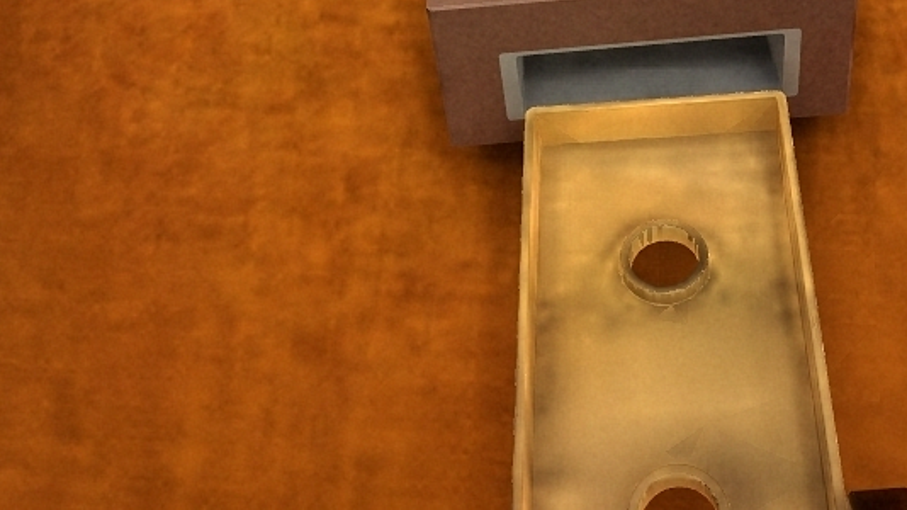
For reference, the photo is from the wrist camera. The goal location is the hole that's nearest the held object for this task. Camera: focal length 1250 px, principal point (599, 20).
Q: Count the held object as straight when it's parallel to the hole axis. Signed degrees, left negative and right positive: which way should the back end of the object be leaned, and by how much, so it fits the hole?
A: +4°
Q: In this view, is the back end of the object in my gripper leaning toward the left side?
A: Yes
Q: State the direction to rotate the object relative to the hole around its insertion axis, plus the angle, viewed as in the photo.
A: clockwise, 2°
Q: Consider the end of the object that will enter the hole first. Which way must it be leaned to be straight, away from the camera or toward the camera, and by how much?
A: Away from the camera, 7°
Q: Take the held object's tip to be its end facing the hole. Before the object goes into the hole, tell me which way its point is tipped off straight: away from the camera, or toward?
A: Toward
